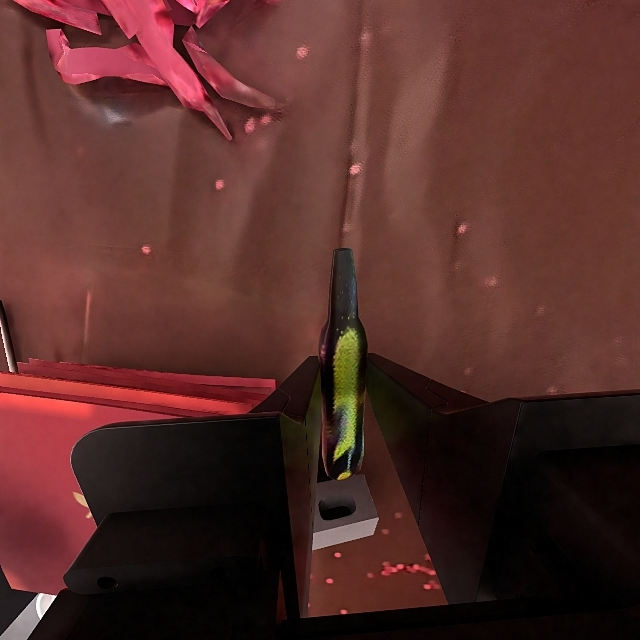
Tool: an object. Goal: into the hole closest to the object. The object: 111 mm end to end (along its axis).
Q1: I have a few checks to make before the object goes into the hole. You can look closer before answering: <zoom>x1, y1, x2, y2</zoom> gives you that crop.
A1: <zoom>230, 390, 450, 610</zoom>
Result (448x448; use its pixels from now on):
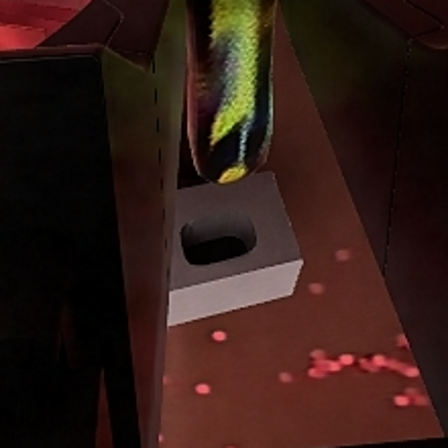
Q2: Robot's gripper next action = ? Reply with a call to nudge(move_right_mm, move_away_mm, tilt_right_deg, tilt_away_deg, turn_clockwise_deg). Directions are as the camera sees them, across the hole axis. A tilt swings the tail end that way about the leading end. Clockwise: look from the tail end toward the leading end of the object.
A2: nudge(-0.5, 0.2, 5, -5, 0)
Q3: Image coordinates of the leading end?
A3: (229, 173)
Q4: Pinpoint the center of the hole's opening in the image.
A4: (218, 236)
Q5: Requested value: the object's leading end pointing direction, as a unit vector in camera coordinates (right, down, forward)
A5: [0.03, 0.90, 0.43]
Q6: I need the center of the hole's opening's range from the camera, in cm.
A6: 18.5 cm
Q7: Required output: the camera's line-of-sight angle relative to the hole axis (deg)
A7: 23
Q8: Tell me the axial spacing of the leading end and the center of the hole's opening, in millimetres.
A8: 33.6
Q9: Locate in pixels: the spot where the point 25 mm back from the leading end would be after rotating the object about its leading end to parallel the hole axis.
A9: (238, 112)
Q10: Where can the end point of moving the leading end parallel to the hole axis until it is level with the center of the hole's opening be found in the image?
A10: (220, 237)
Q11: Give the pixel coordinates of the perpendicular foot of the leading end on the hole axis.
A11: (227, 171)
